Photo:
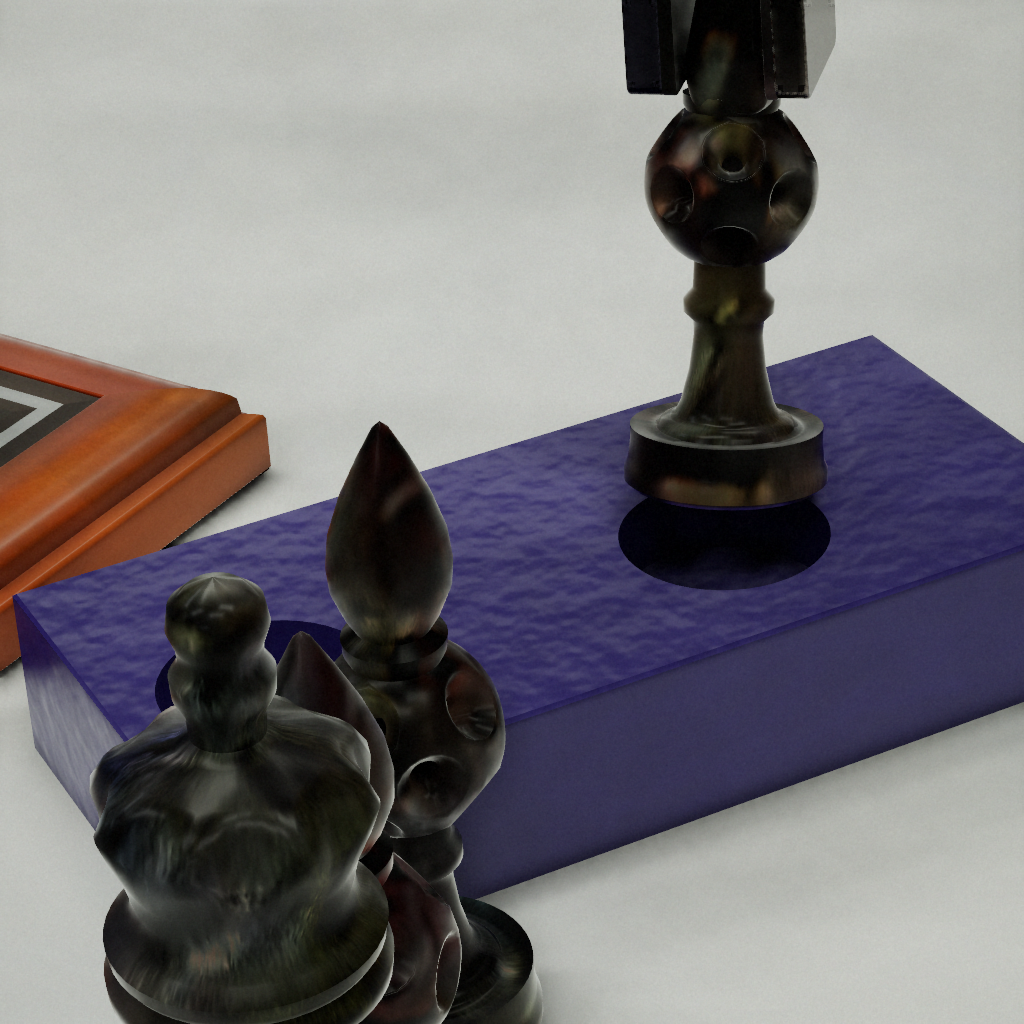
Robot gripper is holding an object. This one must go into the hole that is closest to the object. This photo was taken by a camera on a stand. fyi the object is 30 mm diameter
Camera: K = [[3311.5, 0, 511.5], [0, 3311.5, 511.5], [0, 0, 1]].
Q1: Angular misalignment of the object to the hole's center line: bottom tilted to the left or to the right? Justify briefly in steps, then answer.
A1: Bottom at x=725, y=484
50 mm back along its center line: x=734, y=150
If it were straight, that would be at x=719, y=177
The difference has a component of 15.4 px to the right
At about 7.06 px/mm, that's 15.4 / 7.06 = 2.2 mm
Its top leans asin(2.2 / 50) = 3° that way, so its bottom points to the left
=> left

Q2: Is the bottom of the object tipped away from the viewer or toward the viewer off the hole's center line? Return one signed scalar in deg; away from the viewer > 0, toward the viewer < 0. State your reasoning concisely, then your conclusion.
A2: If it were straight, the object would be seen about 60° from end-on
It's seen about 73° from end-on
Its top leans 73 - 60 = 13° away from the viewer, so its bottom points toward the viewer
=> -13

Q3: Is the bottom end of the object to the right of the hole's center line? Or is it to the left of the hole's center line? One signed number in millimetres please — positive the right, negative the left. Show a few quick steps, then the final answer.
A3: Bottom at x=725, y=484, hole at x=724, y=533
Gap along the axis ≈ 4.4 mm
Pushed straight in, it lands at x=725, y=509
Its miss has a component of 2.0 px to the right
Scale that way ≈ 6.78 px/mm
Offset = 2.0 / 6.78 = 0.3 mm
=> 0.3

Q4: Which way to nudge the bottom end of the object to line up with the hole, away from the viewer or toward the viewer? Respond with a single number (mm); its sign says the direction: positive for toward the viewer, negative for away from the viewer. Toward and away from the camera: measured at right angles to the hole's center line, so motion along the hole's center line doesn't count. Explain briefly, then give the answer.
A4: Bottom at x=725, y=484, hole at x=724, y=533
Gap along the axis ≈ 4.4 mm
Pushed straight in, it lands at x=725, y=509
Its miss has a component of 23.6 px away from the viewer
Scale that way ≈ 3.49 px/mm
Offset = 23.6 / 3.49 = 6.8 mm
=> 6.8

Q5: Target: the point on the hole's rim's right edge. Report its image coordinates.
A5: x=830, y=531

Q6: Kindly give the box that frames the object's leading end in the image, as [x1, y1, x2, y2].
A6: [623, 455, 826, 514]

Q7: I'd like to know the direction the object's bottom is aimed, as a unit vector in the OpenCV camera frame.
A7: [-0.01, 0.95, 0.30]
